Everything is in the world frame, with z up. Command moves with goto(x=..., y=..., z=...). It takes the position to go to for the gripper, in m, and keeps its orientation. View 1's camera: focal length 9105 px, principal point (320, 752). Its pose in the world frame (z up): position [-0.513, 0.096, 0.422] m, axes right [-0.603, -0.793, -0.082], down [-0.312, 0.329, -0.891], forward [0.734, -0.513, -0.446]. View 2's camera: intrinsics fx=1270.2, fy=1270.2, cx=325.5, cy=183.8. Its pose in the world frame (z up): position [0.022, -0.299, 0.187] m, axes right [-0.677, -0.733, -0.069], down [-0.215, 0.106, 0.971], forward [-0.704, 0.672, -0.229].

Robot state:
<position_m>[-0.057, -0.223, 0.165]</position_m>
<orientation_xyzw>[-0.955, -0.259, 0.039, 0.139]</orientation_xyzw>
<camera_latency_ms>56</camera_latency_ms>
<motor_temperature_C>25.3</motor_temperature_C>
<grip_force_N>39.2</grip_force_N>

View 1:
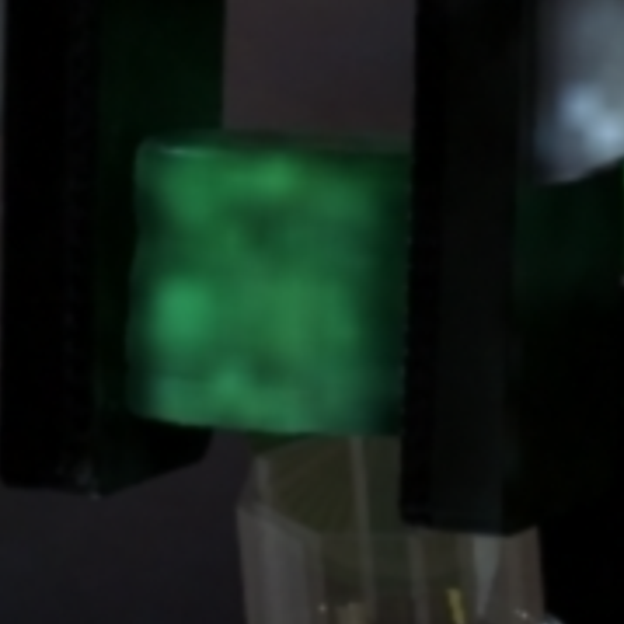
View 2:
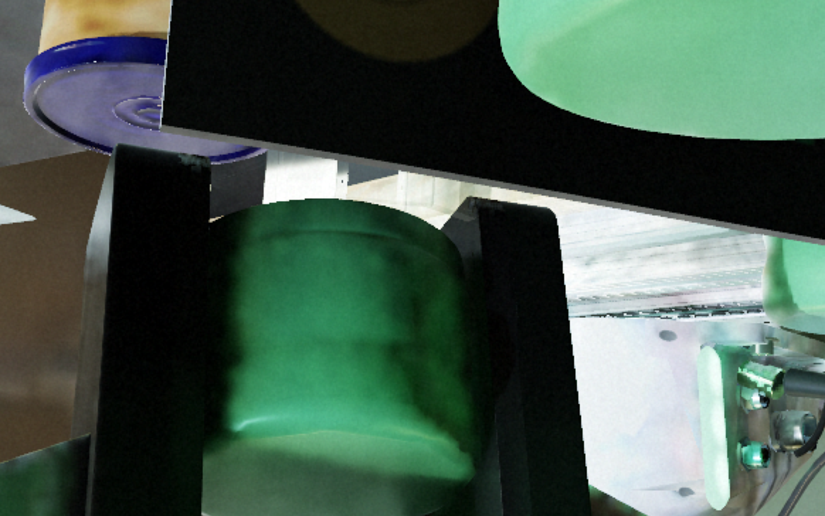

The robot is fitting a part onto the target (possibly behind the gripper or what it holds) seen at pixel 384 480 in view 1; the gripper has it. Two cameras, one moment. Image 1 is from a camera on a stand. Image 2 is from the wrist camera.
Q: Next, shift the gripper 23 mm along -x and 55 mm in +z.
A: goto(x=-0.080, y=-0.223, z=0.220)
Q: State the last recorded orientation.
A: [-0.955, -0.259, 0.039, 0.139]
